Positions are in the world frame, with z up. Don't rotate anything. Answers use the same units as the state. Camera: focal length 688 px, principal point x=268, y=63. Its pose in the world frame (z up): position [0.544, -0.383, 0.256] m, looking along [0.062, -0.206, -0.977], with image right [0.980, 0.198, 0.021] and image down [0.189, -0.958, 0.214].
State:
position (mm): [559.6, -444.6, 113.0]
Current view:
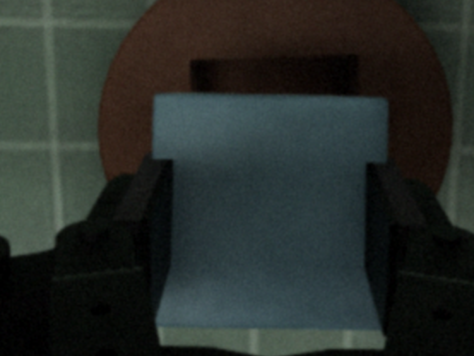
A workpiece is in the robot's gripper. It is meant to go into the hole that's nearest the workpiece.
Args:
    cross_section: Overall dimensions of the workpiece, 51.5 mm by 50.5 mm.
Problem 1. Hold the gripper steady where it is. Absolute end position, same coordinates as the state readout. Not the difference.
[559.6, -444.6, 113.0]
